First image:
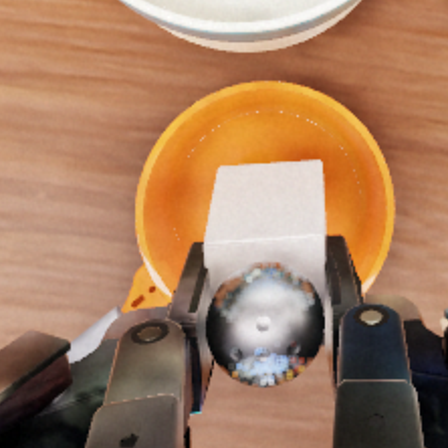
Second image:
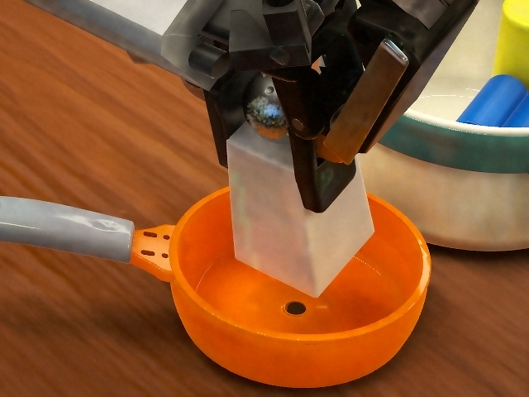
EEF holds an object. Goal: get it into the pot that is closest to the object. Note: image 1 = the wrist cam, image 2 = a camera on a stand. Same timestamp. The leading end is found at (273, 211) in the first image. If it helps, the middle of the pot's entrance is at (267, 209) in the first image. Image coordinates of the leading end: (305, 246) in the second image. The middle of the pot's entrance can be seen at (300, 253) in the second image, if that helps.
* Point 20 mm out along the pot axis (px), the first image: (265, 216)
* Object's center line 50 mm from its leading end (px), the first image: (268, 284)
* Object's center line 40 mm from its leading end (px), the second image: (292, 163)
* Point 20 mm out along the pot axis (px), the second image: (303, 206)
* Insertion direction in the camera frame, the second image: [-0.05, 0.81, 0.59]
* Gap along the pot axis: 4.7 mm
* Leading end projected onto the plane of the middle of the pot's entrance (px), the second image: (304, 257)
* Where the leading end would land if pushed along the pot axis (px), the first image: (273, 210)

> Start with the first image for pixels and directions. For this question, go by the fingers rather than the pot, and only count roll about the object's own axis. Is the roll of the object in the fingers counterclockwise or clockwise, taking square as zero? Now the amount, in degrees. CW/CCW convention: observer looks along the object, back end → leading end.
Counterclockwise, 1°

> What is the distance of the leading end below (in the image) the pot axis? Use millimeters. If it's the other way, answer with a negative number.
0.3

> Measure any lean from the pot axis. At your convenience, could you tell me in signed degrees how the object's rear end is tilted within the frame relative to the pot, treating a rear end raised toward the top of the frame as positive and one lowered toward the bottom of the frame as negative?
-14°

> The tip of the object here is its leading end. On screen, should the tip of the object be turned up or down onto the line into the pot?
down

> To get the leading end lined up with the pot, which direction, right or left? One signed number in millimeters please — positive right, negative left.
-2.2

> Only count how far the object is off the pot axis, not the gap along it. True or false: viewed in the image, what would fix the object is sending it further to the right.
False
